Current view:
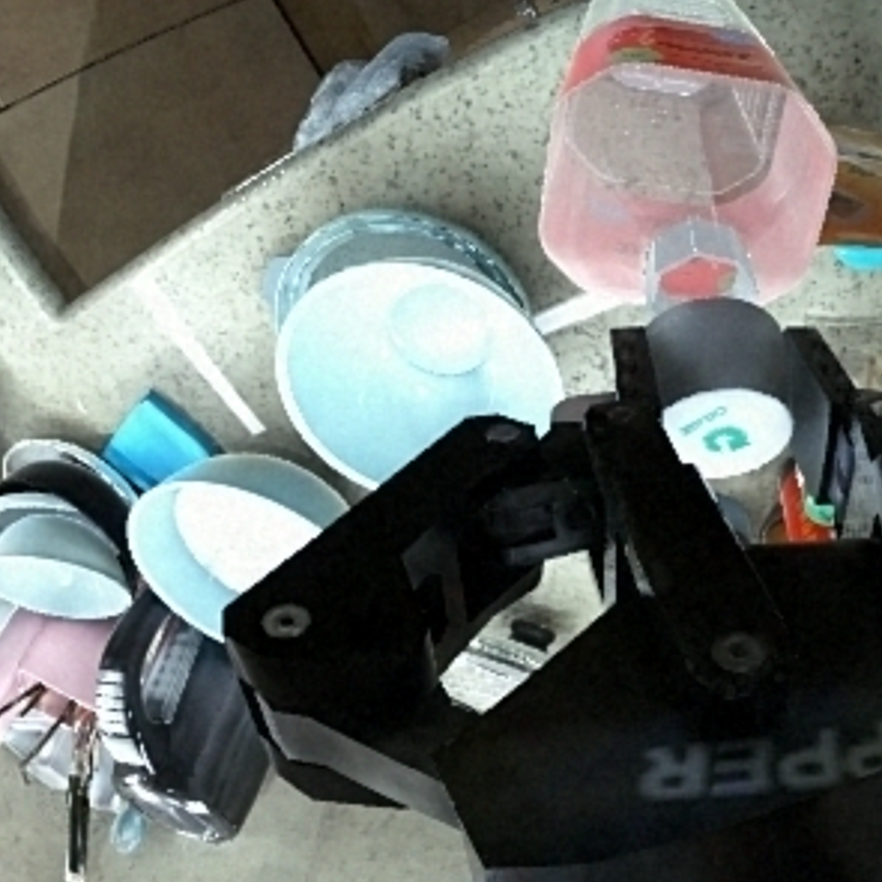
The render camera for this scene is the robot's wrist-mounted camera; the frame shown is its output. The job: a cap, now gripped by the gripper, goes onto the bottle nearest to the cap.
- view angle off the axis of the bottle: 30°

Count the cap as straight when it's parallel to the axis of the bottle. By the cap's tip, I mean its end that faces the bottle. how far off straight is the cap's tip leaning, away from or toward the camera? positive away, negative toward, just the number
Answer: -13°

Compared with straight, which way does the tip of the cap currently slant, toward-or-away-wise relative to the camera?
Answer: Toward the camera
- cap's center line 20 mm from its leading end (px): [719, 423]
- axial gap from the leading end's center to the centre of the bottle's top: 20.8 mm

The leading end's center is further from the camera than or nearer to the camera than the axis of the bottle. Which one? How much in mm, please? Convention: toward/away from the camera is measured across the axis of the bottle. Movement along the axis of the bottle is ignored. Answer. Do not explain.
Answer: further, 0.3 mm

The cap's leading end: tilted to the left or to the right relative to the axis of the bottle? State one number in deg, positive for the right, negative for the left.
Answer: 0

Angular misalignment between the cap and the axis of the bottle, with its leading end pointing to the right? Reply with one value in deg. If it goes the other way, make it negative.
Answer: 0
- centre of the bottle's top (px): [701, 302]
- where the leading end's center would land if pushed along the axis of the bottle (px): [702, 303]
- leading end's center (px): [709, 351]
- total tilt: 13°
